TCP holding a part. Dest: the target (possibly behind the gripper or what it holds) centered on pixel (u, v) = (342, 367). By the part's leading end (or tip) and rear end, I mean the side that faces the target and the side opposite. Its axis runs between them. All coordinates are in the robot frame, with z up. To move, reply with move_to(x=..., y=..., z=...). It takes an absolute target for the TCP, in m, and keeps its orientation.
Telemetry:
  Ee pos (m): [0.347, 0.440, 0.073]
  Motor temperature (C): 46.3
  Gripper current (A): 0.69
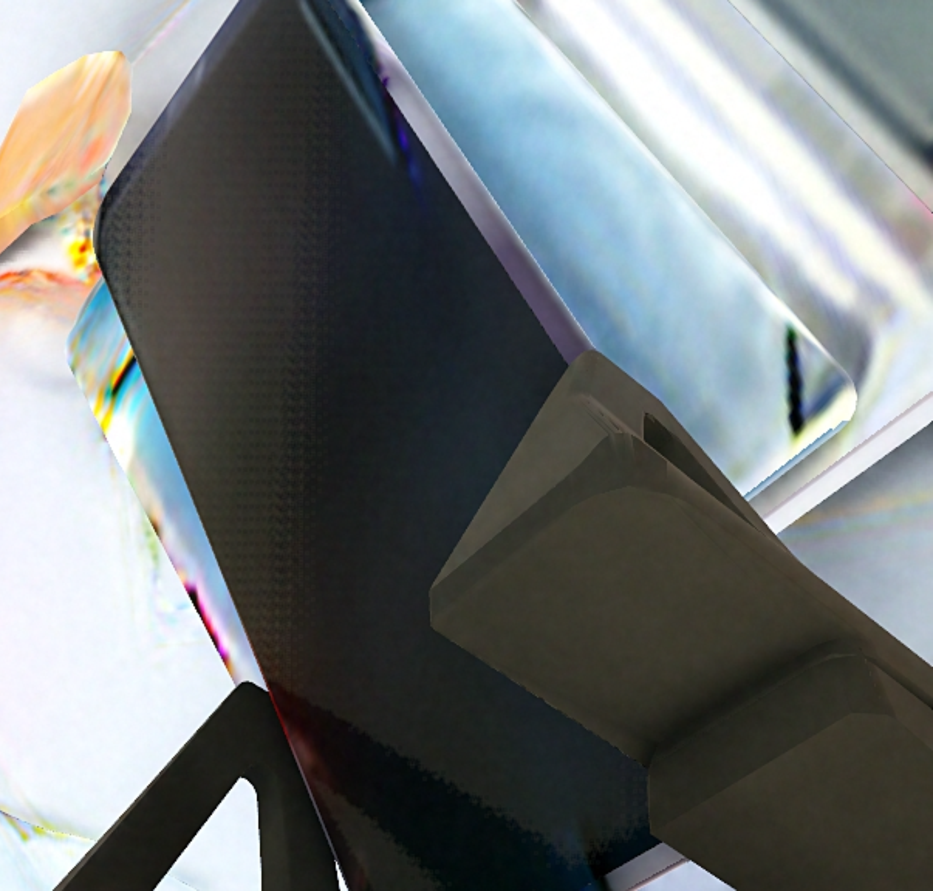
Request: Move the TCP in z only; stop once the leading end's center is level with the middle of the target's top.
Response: move_to(x=0.347, y=0.440, z=0.049)

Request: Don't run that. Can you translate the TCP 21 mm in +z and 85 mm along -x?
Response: move_to(x=0.262, y=0.440, z=0.094)
